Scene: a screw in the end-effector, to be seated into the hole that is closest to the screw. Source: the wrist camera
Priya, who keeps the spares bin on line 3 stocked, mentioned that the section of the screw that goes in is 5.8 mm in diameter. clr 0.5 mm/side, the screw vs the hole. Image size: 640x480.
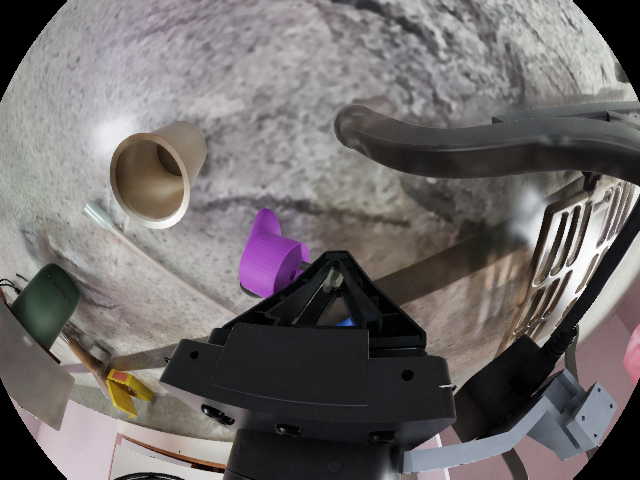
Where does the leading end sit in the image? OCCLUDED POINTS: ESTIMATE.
(301, 265)
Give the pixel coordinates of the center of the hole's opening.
(293, 275)
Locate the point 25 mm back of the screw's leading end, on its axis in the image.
(337, 278)
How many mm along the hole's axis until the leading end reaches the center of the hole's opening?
3 mm
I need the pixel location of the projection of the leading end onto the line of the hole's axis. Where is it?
(296, 276)
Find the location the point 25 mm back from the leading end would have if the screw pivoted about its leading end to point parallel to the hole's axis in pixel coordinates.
(338, 279)
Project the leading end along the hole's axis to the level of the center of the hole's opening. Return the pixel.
(297, 263)
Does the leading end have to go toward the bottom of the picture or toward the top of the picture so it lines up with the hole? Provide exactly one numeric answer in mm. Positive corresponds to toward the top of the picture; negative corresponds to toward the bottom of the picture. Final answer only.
-8
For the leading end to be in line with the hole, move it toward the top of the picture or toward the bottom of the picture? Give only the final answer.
down
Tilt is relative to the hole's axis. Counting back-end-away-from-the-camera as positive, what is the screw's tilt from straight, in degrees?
-5 degrees
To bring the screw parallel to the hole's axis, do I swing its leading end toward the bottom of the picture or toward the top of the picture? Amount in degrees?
0 deg
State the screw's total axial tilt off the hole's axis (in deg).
5 deg
